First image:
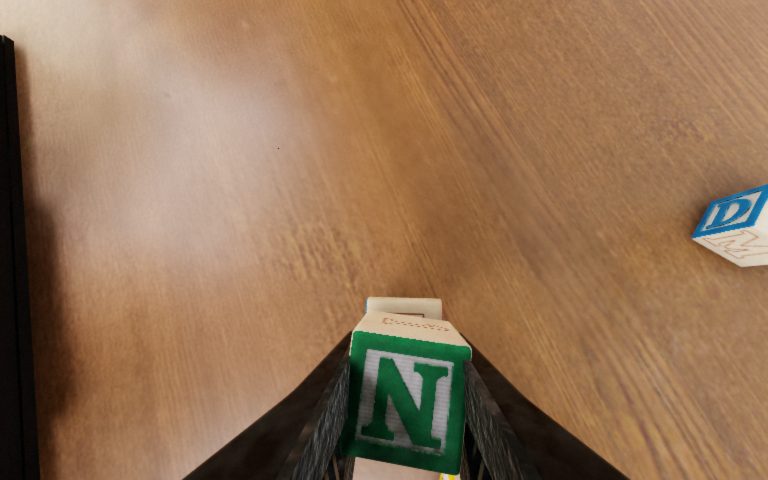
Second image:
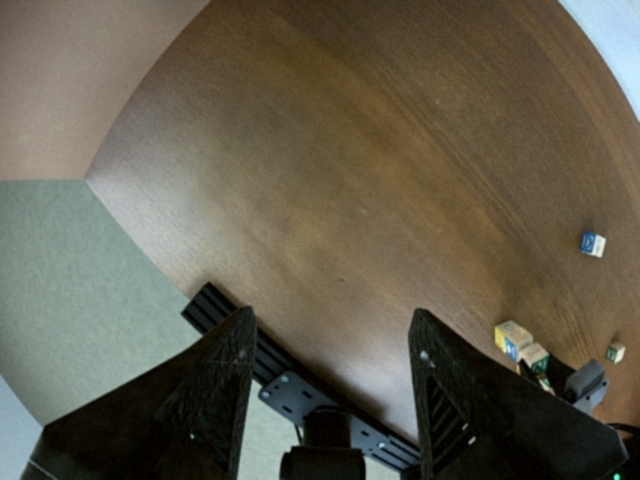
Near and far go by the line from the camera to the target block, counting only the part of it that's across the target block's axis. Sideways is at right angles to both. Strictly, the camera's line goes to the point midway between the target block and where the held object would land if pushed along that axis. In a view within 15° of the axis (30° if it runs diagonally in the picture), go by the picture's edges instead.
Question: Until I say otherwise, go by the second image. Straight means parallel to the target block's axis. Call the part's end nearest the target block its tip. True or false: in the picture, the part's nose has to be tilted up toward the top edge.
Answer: False
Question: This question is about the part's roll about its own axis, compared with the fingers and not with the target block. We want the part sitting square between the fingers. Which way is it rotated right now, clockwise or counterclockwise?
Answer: Right now it's rotated clockwise, by 7°.
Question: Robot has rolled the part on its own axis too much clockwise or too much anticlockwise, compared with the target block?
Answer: clockwise
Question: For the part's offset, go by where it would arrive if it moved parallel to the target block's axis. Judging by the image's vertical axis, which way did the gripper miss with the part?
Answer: Down
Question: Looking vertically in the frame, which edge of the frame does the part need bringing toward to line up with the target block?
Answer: The top edge
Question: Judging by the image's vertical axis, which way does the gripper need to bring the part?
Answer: Up
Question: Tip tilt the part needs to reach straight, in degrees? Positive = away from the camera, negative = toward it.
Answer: +6°
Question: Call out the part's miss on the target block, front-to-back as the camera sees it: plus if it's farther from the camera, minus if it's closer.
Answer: +5 mm
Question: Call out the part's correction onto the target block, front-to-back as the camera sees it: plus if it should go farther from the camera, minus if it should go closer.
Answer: -5 mm
